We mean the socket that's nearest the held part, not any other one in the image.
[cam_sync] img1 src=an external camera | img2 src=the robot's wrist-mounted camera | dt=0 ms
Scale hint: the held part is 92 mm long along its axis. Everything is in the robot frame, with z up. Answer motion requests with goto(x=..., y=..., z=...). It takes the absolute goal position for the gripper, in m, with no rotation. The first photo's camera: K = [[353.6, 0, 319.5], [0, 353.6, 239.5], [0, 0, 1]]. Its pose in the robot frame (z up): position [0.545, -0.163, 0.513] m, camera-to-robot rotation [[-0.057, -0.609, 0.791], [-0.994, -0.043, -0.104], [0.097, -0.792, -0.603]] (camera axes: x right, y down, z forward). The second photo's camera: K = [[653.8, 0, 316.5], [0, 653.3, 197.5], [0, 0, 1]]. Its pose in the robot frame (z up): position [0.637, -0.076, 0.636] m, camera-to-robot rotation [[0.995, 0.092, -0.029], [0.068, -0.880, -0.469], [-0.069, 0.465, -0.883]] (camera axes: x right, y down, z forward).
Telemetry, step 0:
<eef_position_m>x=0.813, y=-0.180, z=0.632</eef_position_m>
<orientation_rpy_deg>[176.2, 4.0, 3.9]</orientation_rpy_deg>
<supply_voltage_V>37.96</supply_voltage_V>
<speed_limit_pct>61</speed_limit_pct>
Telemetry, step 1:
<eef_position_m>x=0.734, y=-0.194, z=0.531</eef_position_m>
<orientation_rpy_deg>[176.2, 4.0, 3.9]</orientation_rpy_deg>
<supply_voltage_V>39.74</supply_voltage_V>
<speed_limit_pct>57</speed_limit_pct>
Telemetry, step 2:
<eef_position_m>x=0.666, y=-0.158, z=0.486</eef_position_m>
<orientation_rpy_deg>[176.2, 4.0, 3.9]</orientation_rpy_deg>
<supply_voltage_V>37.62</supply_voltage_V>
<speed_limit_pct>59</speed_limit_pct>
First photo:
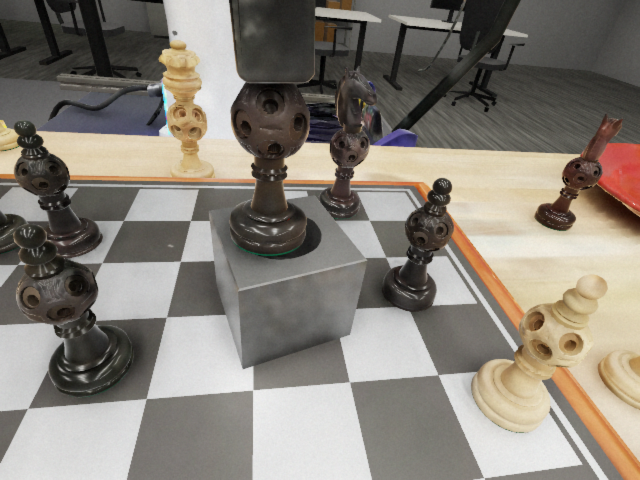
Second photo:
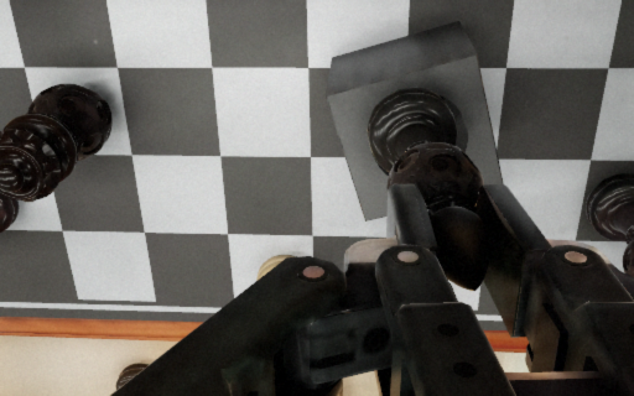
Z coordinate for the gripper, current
0.486 m

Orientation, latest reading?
[176.2, 4.0, 3.9]
